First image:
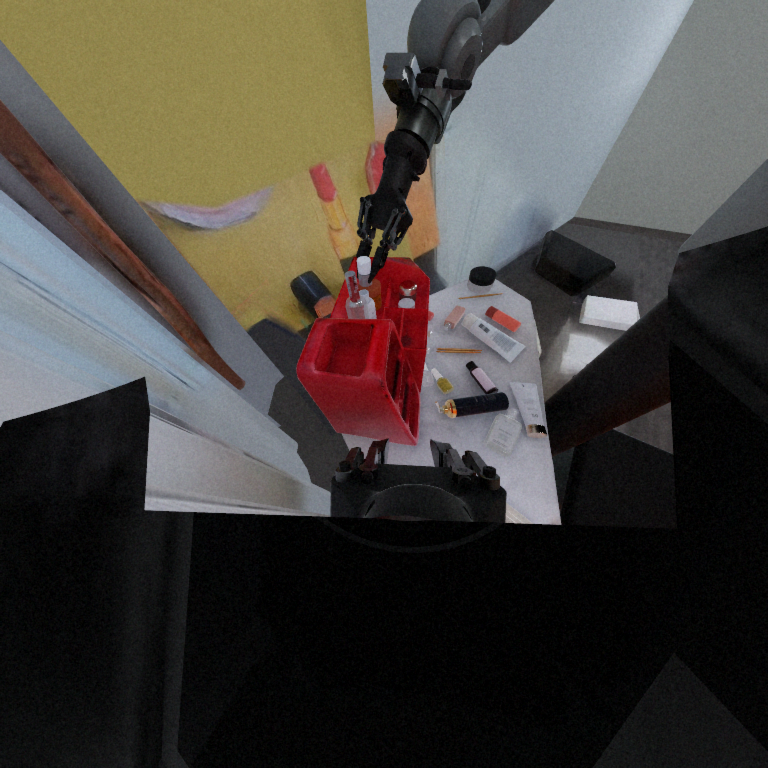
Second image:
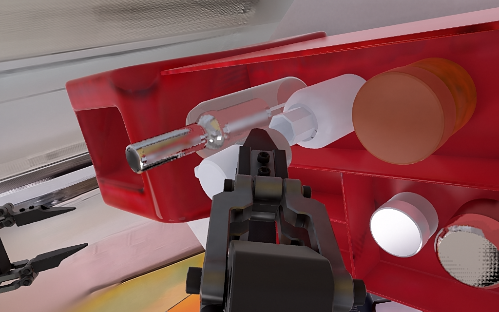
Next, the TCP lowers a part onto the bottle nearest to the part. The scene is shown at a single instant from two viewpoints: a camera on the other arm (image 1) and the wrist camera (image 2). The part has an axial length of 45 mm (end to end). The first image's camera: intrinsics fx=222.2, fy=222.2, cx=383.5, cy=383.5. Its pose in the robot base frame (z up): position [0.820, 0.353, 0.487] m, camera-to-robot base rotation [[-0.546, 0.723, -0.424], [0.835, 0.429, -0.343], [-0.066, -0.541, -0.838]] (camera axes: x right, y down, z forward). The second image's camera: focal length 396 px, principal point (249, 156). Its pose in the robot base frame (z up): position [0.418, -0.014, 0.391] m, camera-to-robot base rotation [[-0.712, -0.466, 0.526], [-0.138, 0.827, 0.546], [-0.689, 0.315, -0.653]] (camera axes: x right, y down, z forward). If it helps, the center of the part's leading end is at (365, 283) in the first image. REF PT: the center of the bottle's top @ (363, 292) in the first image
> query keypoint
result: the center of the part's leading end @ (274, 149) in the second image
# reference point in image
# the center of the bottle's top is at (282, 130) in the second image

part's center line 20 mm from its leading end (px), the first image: (364, 273)
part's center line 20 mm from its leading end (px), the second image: (249, 163)
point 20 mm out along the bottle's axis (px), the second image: (258, 141)
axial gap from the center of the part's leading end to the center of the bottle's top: 15.6 mm
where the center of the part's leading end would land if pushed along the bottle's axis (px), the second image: (292, 140)
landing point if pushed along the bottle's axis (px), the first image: (366, 290)
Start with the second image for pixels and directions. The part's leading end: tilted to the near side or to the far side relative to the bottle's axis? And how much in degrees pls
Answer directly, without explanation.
2 degrees to the near side
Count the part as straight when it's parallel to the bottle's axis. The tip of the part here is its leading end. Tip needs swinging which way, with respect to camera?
Away from the camera.
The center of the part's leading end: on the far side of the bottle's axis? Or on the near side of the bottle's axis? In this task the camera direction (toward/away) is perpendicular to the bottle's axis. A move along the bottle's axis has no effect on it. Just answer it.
near side
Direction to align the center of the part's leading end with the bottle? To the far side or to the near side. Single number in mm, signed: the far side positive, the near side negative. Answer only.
4.1
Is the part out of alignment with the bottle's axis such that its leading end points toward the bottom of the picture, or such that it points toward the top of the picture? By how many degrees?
3 degrees up
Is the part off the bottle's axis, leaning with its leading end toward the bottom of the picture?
no
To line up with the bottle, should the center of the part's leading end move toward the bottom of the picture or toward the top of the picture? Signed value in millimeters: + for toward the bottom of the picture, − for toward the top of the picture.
-7.6
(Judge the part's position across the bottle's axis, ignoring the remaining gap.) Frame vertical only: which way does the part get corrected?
Toward the top
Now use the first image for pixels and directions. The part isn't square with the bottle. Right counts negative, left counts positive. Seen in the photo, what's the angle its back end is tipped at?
-3°
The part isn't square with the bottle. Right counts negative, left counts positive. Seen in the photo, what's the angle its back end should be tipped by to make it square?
3°
